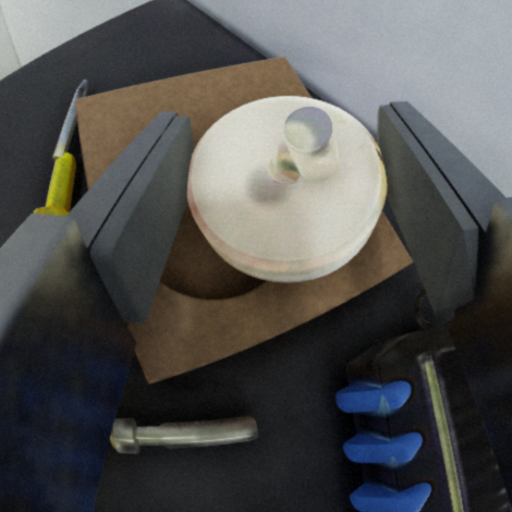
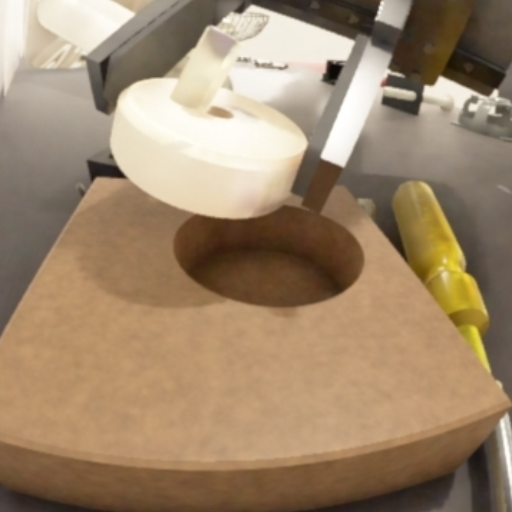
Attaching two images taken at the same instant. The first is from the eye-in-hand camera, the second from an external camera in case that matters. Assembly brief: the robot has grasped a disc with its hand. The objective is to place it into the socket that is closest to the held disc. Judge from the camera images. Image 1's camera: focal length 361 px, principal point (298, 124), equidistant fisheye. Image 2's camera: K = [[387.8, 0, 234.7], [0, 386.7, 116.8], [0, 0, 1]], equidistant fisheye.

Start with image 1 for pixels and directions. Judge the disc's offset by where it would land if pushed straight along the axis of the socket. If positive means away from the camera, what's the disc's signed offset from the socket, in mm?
+4.1 mm
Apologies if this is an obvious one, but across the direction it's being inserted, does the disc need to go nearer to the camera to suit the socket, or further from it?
nearer
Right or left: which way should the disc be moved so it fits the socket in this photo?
left
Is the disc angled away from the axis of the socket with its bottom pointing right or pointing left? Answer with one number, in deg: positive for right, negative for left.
14
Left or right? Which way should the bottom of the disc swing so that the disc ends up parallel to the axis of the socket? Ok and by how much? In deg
left, 14°
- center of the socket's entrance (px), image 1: (211, 218)
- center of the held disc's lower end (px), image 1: (287, 195)
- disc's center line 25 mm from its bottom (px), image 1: (283, 127)
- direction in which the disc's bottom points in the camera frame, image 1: [0.00, 0.62, 0.78]
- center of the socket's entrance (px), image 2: (269, 244)
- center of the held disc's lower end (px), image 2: (203, 163)
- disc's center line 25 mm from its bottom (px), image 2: (236, 53)
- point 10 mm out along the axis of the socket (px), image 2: (274, 204)
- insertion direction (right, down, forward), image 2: [-0.07, 0.97, 0.24]
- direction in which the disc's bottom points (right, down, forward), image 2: [-0.29, 0.90, 0.32]
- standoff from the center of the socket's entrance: 16.4 mm
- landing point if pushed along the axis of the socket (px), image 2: (200, 228)
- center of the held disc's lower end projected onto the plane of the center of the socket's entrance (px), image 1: (274, 222)
